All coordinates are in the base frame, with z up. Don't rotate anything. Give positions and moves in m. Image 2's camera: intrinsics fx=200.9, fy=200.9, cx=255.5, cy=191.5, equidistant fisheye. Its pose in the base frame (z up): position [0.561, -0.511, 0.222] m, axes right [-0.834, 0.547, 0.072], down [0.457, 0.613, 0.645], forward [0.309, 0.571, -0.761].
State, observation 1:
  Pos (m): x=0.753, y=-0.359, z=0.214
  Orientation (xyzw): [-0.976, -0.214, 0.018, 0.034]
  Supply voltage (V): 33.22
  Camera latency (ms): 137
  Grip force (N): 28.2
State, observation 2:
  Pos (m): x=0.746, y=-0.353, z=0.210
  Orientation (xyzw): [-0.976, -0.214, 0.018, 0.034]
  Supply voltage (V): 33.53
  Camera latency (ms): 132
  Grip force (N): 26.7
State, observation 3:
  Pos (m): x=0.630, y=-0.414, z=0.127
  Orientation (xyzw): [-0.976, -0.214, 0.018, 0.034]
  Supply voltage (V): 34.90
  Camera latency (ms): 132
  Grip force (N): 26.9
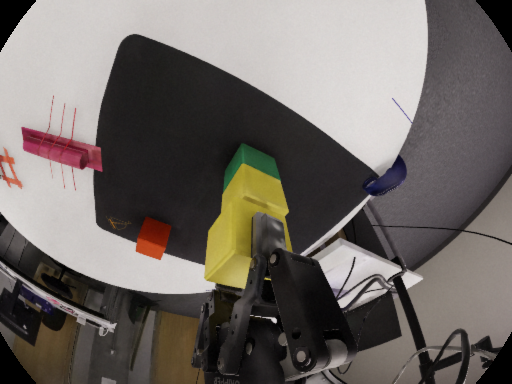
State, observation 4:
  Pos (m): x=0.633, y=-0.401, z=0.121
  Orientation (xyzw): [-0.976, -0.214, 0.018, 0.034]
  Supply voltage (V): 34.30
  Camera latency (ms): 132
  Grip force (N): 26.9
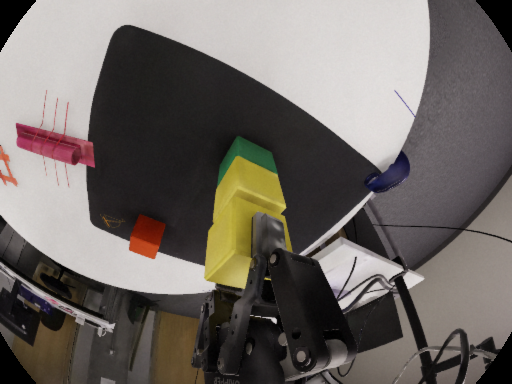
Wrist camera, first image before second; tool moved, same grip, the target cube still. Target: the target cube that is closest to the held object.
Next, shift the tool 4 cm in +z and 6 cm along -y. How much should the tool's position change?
x=0.000, y=-0.060, z=0.040
